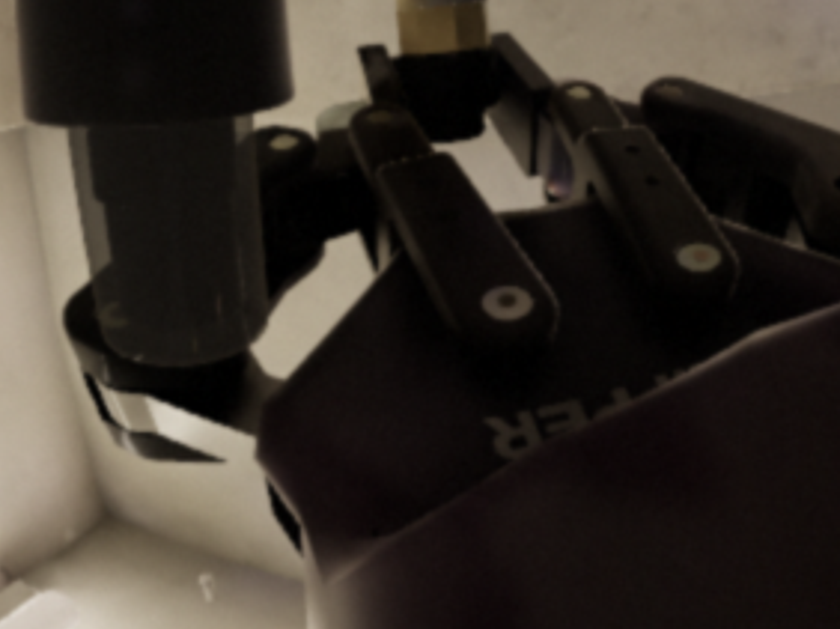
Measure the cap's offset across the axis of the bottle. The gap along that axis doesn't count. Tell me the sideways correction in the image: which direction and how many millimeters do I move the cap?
Right, 1.7 mm
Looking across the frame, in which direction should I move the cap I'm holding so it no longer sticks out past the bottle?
To the right.
